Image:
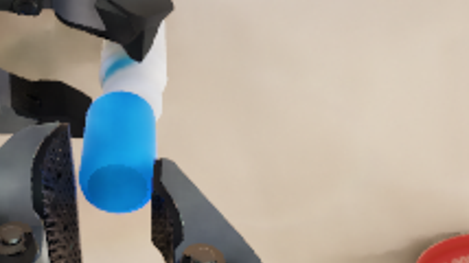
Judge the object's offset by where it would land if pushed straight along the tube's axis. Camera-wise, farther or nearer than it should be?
Farther

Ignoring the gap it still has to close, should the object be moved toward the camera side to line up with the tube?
Yes

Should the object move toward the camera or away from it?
toward

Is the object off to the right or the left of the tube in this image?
The left

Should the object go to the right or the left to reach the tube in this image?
The right

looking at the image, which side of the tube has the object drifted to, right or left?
left

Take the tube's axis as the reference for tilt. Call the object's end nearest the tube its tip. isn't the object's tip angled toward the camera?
no

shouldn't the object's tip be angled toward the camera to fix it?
yes
